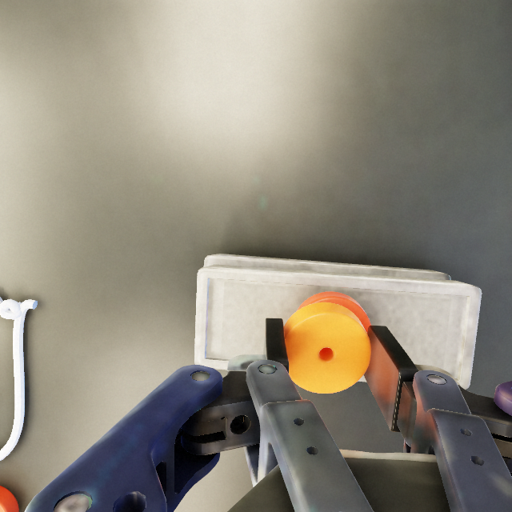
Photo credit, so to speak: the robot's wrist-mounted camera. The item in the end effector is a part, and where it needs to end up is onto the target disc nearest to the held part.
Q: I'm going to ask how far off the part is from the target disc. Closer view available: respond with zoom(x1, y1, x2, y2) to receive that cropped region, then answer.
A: zoom(230, 270, 410, 450)
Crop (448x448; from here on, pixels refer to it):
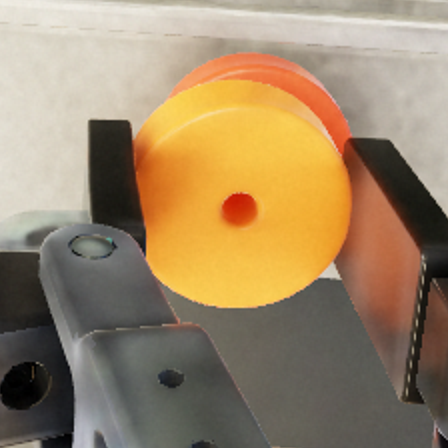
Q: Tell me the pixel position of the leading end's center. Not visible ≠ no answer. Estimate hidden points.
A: (230, 176)
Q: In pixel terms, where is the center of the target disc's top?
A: (254, 163)
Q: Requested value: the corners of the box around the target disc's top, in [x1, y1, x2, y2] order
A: [155, 67, 356, 258]
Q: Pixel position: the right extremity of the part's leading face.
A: (334, 152)
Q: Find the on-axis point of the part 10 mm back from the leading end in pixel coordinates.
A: (239, 206)
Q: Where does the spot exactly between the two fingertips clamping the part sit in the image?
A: (231, 183)
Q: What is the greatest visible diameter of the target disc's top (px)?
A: 202
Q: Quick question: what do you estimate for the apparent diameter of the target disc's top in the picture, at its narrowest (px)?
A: 191
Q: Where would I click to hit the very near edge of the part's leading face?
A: (207, 80)
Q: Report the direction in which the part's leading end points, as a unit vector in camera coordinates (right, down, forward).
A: [0.01, -0.26, 0.97]
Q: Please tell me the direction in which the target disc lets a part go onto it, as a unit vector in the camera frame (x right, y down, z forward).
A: [0.09, -0.13, 0.99]
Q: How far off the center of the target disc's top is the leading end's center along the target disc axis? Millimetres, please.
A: 11.0 mm
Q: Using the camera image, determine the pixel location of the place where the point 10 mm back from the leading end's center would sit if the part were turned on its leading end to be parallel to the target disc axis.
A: (234, 198)
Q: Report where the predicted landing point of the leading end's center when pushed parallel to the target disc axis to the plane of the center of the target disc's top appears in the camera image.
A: (225, 155)
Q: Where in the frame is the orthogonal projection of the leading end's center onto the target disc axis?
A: (260, 185)
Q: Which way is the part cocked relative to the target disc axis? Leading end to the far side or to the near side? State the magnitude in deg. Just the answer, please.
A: 8.2 deg to the near side
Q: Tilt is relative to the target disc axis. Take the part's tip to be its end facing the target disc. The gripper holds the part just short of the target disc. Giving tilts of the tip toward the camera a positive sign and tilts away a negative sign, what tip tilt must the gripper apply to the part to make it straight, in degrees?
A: -8.2°
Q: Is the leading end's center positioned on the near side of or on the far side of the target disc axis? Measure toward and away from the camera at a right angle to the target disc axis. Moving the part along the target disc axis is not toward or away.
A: near side
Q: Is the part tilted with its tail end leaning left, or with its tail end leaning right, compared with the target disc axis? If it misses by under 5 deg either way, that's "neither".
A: neither
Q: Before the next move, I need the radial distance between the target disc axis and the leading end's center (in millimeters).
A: 5.1
